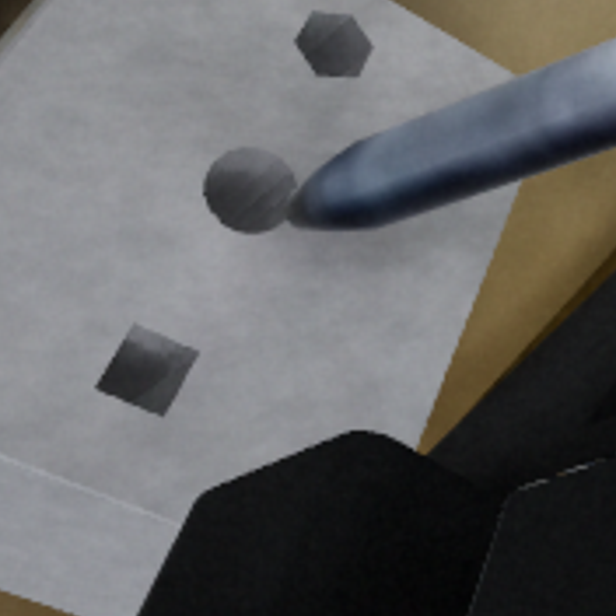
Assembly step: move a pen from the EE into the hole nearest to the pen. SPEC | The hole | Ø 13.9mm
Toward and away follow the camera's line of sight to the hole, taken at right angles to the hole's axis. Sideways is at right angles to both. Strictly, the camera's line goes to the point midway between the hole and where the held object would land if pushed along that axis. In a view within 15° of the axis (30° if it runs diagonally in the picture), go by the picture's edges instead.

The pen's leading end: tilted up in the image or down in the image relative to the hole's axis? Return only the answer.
up

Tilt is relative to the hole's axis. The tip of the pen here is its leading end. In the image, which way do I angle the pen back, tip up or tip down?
Tip down

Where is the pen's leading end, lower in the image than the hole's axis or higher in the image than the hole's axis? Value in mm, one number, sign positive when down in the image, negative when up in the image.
+7.3

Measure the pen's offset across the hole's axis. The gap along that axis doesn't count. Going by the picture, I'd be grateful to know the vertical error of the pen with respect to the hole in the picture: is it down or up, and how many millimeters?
Down, 7.3 mm

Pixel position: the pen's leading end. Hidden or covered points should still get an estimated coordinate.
(305, 208)

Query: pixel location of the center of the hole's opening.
(251, 190)

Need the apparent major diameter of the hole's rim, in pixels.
95

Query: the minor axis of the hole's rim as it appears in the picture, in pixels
85

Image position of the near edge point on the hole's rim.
(215, 218)

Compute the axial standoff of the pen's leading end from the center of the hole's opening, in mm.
9.0

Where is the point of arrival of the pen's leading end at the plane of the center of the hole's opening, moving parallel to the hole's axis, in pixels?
(277, 230)

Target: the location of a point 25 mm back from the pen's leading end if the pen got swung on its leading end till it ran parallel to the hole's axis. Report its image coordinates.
(389, 142)

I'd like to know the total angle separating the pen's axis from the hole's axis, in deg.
11
